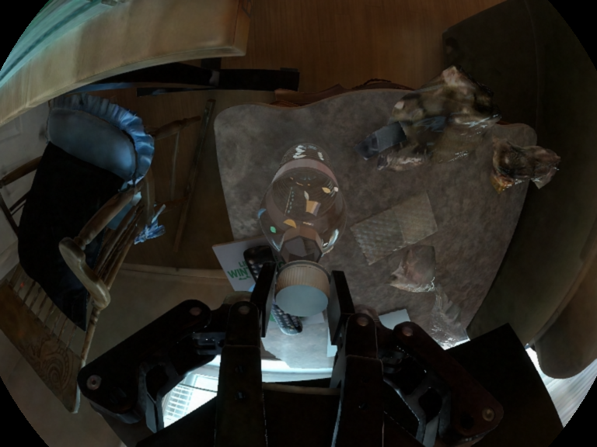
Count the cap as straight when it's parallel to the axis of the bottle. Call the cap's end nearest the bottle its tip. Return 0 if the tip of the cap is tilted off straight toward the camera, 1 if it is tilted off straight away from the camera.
0

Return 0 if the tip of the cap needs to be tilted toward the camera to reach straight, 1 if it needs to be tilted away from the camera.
1

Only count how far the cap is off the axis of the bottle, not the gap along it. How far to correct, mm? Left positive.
2.4 mm

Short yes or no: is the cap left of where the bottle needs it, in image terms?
No

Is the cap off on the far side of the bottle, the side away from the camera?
Yes

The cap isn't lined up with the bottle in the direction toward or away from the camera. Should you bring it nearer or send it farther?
Nearer

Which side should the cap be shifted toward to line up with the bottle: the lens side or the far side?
the lens side
